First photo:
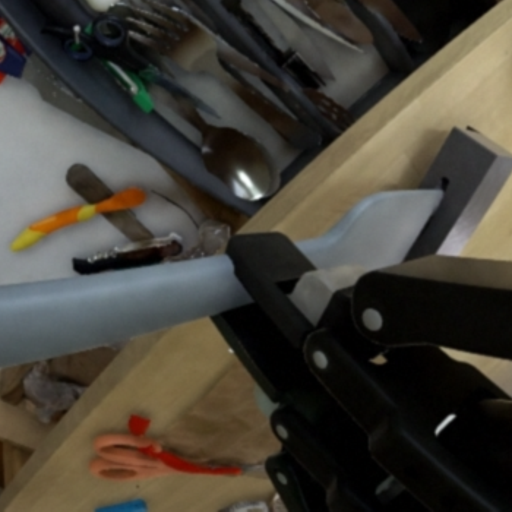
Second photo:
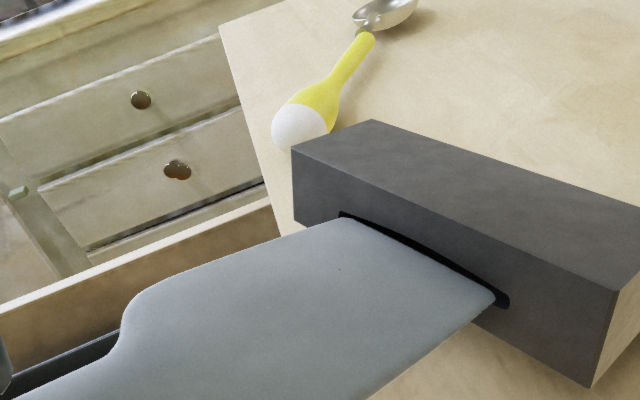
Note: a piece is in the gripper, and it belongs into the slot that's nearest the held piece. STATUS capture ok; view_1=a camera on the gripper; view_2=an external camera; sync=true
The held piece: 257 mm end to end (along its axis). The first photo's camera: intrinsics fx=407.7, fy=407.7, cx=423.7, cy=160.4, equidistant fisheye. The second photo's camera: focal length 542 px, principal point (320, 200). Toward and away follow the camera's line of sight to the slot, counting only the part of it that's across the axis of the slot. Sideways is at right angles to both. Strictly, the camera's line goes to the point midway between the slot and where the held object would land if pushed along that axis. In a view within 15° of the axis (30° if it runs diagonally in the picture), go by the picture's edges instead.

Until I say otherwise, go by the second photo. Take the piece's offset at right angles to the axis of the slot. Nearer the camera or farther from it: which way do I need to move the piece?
Farther from it.
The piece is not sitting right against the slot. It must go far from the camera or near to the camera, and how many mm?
Far from the camera, by 3 mm.
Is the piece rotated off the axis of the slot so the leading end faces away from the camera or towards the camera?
Away
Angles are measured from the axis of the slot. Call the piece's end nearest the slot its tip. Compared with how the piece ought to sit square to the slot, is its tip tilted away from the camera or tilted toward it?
Away from the camera
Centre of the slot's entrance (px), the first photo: (418, 226)
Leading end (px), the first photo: (419, 232)
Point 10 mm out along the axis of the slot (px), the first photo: (408, 228)
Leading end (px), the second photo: (414, 250)
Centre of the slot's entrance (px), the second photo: (412, 253)
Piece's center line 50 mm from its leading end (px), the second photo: (268, 326)
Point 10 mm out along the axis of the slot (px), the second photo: (389, 267)
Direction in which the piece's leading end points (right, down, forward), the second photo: [0.75, -0.28, 0.61]
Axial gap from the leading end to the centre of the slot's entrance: 2 mm
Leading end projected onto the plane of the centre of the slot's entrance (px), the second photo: (418, 248)
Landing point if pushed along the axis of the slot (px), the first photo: (420, 231)
